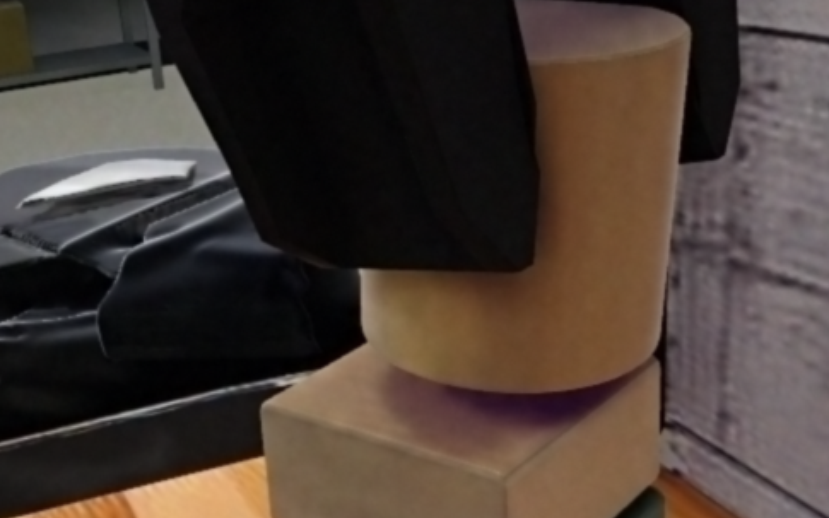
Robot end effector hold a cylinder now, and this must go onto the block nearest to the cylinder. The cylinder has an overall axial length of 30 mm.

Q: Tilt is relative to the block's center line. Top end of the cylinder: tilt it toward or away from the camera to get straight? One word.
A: away
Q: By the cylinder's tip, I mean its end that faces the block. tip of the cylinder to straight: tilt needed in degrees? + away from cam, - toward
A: -2.4°
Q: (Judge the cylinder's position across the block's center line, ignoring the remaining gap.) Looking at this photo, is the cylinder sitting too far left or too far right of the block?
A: It's sitting too far right.
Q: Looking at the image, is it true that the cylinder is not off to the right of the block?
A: No
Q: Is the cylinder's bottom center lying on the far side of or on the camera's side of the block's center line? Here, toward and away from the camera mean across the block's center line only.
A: far side
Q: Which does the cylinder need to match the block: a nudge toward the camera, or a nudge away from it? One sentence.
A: It needs a nudge toward the camera.
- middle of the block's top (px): [458, 376]
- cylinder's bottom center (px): [506, 327]
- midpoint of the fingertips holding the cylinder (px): [533, 208]
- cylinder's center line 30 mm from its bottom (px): [520, 24]
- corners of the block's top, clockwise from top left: [253, 400], [424, 303], [664, 353], [506, 478]
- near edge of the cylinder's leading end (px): [511, 395]
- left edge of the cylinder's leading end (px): [361, 324]
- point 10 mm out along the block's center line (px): [454, 284]
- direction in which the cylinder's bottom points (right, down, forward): [0.05, 0.91, 0.42]
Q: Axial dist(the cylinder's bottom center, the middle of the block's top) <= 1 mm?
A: no
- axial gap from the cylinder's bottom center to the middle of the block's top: 5 mm
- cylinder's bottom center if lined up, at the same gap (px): [457, 335]
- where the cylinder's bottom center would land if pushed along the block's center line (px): [508, 369]
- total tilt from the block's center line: 4.3°
